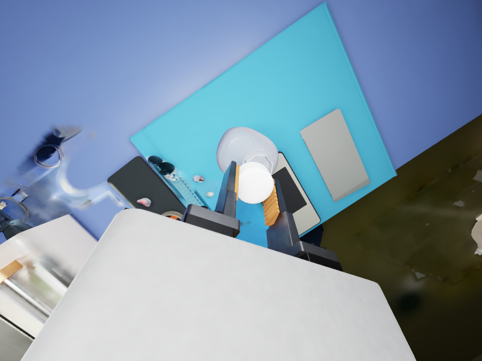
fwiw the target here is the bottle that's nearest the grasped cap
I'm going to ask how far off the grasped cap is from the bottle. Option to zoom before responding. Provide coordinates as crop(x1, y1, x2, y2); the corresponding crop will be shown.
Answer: crop(190, 120, 290, 220)
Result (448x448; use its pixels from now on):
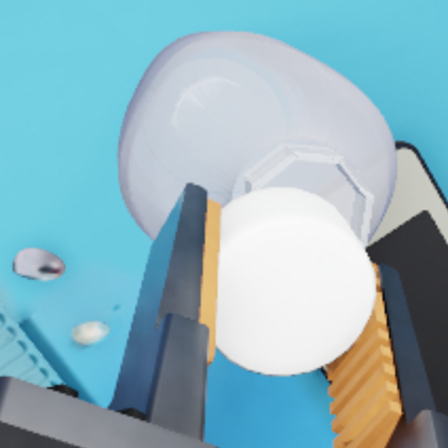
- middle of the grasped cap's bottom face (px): (274, 263)
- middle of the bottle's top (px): (310, 216)
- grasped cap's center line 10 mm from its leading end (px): (283, 286)
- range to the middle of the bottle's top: 16.9 cm
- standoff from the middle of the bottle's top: 4 mm
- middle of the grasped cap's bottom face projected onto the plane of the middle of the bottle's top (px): (270, 258)
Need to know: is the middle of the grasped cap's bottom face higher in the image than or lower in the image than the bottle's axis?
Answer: lower
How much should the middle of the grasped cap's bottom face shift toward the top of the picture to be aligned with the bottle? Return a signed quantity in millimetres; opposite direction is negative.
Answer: 8
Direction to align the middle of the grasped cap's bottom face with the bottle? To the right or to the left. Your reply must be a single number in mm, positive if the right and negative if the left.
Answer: 7
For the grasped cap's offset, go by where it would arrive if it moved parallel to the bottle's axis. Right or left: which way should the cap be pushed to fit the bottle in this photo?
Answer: It should be pushed to the right.
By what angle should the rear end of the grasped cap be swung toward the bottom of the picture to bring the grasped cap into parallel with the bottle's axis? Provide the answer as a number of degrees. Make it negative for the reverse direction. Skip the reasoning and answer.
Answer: -10
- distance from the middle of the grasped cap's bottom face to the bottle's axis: 11 mm
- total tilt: 10°
